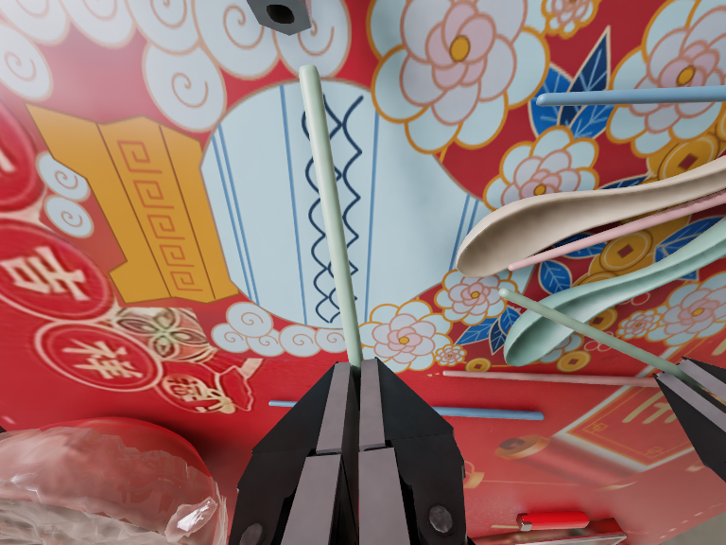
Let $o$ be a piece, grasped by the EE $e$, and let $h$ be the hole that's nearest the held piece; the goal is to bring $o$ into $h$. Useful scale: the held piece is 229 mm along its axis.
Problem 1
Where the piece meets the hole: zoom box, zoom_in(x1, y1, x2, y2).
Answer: zoom_in(240, 0, 450, 210)
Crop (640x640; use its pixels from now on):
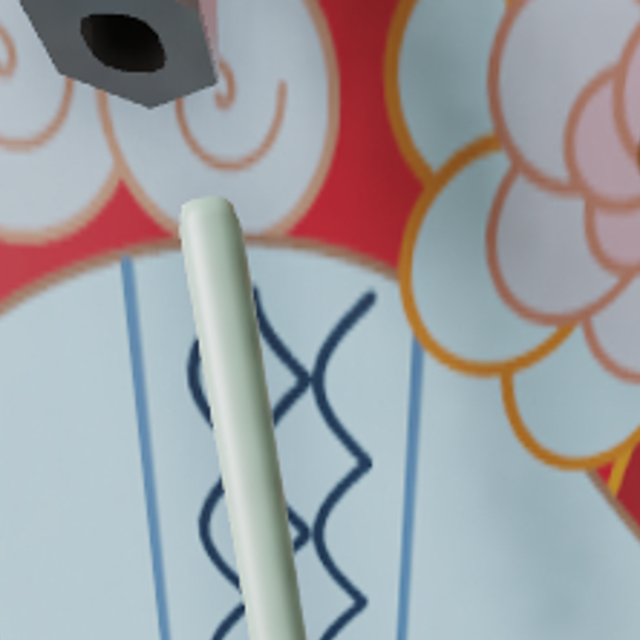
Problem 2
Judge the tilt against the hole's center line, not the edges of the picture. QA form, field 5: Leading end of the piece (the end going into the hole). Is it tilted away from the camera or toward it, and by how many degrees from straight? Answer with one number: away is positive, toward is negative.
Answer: 7°
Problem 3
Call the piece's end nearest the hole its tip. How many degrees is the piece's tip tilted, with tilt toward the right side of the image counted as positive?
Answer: -9°
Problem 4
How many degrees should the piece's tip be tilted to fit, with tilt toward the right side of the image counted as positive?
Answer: 9°
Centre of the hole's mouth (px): (124, 44)
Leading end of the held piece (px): (207, 205)
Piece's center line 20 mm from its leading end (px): (244, 429)
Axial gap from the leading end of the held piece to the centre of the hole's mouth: 12 mm
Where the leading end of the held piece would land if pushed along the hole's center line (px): (203, 53)
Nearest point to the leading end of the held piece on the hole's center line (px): (132, 198)
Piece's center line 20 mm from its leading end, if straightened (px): (213, 435)
